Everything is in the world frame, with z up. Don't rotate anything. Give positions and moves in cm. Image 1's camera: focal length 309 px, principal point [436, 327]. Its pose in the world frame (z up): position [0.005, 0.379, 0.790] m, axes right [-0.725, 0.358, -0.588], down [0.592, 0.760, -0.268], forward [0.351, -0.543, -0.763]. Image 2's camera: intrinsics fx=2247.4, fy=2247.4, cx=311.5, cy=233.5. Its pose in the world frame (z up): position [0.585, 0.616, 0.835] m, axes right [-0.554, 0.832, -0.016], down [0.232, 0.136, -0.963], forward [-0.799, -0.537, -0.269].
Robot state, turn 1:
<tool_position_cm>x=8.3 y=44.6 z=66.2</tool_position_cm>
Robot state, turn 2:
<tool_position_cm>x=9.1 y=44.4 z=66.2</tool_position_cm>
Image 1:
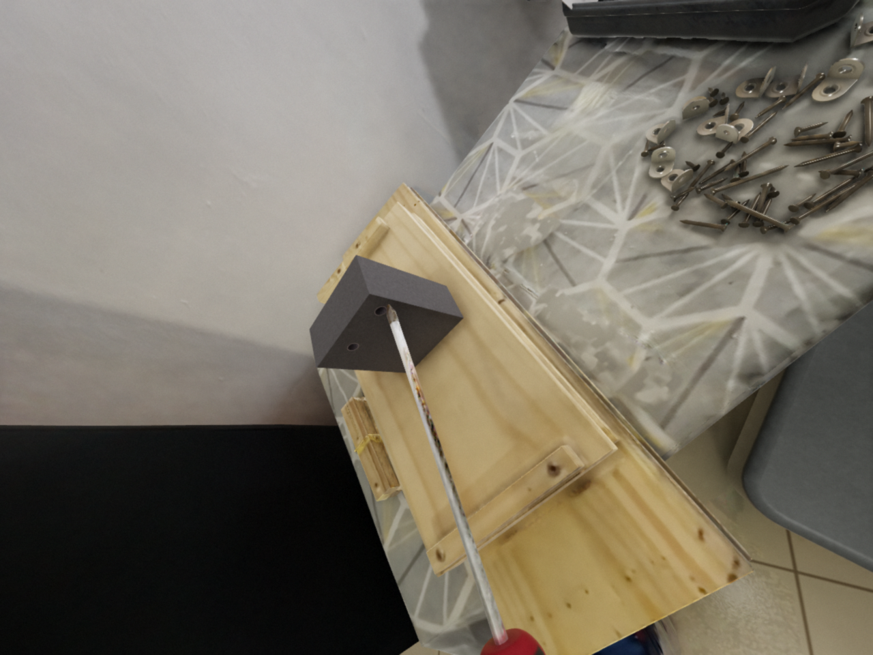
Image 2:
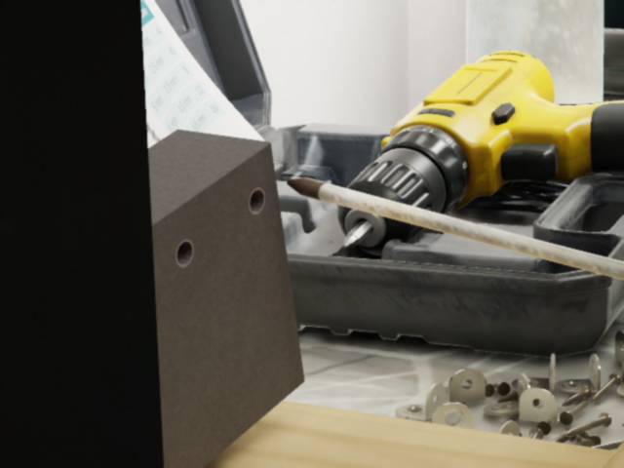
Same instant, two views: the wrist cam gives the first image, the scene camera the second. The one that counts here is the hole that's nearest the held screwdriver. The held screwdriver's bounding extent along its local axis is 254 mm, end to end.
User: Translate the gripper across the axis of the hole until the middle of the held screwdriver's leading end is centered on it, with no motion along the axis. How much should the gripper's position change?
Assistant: x=0.9 y=0.0 z=-0.4
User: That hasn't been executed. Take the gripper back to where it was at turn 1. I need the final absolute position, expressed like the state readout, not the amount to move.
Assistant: x=8.3 y=44.6 z=66.2
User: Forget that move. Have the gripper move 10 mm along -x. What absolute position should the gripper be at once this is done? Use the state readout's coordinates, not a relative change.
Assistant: x=8.1 y=44.4 z=66.2
